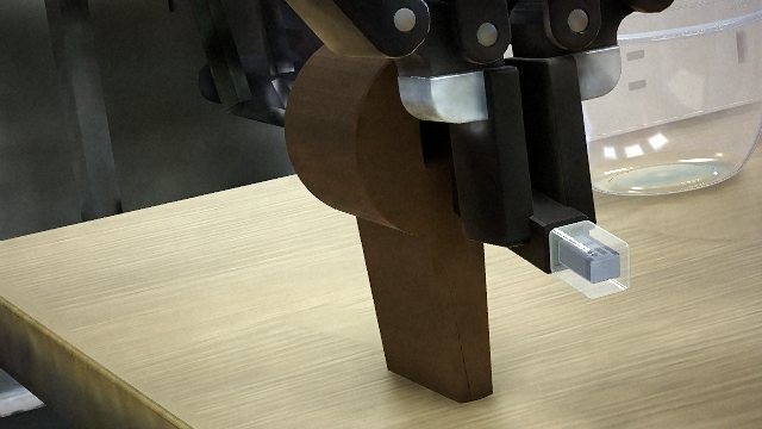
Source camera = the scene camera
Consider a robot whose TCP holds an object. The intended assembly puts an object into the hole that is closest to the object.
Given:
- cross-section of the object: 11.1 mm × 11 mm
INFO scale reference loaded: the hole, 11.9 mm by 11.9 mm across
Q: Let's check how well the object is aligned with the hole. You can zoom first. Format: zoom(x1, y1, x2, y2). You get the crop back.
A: zoom(330, 20, 600, 290)
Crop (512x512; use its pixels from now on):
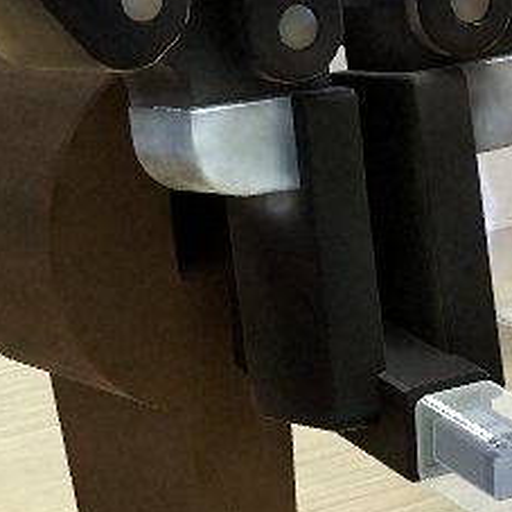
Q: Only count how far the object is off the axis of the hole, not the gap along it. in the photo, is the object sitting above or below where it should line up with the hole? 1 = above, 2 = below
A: 2
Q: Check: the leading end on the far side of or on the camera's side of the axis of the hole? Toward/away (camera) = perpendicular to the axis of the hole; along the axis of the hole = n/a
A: far side
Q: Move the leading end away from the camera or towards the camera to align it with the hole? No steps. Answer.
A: towards
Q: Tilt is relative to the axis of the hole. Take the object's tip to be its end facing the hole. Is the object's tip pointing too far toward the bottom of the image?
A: No
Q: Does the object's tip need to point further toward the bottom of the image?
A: Yes
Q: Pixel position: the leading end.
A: [268, 313]
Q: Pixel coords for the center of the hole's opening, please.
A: [217, 225]
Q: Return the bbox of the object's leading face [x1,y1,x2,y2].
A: [224, 260, 311, 366]
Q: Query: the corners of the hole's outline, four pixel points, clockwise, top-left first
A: [167, 186], [253, 166], [266, 263], [180, 283]
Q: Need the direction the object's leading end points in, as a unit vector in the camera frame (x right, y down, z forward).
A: [-0.42, -0.30, 0.86]
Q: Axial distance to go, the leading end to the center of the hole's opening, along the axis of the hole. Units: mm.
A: 5.2 mm
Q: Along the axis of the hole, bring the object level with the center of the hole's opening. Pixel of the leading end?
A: [247, 308]
